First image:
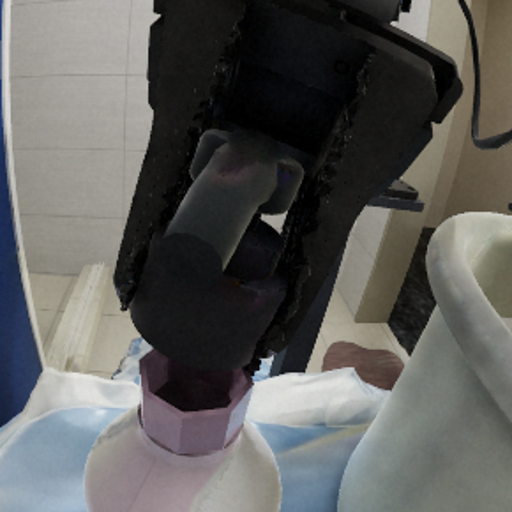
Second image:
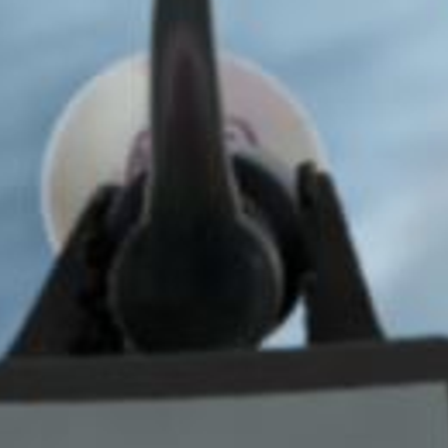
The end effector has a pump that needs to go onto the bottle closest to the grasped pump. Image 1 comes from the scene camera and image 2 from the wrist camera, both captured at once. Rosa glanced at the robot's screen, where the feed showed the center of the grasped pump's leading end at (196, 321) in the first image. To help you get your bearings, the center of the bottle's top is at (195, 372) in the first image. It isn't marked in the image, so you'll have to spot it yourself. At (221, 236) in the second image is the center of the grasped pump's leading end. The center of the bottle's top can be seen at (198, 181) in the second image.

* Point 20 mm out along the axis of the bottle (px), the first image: (203, 297)
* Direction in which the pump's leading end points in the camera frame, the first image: [-0.32, 0.85, 0.42]

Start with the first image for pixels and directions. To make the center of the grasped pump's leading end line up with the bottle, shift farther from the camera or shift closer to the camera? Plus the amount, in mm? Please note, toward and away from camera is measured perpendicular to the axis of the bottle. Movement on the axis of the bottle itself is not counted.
Closer, 9 mm

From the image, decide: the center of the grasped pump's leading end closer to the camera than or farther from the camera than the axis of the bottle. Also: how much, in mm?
Farther, 9 mm
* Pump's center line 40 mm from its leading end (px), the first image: (264, 150)
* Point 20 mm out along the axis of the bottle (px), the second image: (206, 179)

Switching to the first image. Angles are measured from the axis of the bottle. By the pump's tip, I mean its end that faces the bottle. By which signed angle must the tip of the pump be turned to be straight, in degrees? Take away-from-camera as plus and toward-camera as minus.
+3°

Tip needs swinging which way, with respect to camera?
Away from the camera.

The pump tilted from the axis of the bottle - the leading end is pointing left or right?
Left

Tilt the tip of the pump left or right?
Right
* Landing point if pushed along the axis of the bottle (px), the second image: (218, 234)
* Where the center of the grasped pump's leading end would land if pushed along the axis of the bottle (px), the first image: (194, 343)

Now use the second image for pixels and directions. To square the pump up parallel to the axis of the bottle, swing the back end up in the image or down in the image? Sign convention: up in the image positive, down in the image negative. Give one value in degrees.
6

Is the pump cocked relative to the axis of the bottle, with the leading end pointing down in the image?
No
